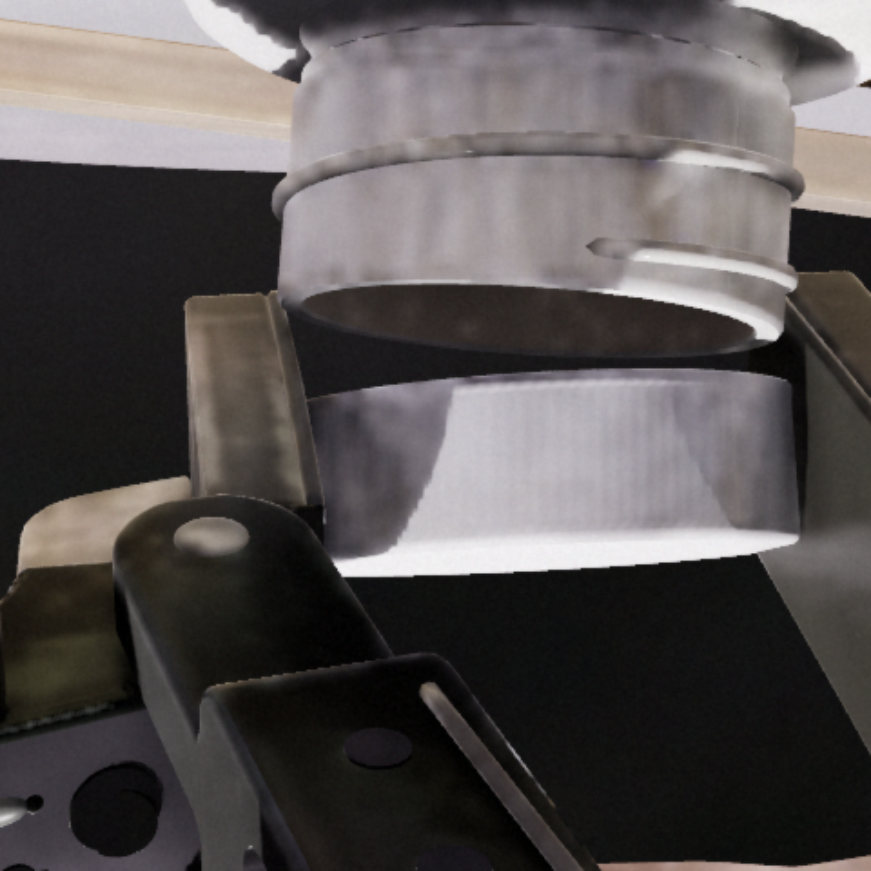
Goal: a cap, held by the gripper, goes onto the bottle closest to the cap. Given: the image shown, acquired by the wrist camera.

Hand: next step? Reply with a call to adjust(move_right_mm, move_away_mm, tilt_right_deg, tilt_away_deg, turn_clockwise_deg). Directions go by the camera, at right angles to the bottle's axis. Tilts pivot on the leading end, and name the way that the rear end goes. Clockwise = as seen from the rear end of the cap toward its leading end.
adjust(-0.1, -12.9, -8, 1, 0)
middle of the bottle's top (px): [524, 322]
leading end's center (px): [520, 407]
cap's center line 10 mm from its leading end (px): [529, 540]
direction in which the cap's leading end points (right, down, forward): [-0.04, -0.99, 0.14]
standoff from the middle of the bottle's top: 4.6 mm
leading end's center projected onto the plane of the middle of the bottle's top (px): [524, 347]
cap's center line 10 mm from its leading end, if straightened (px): [511, 539]
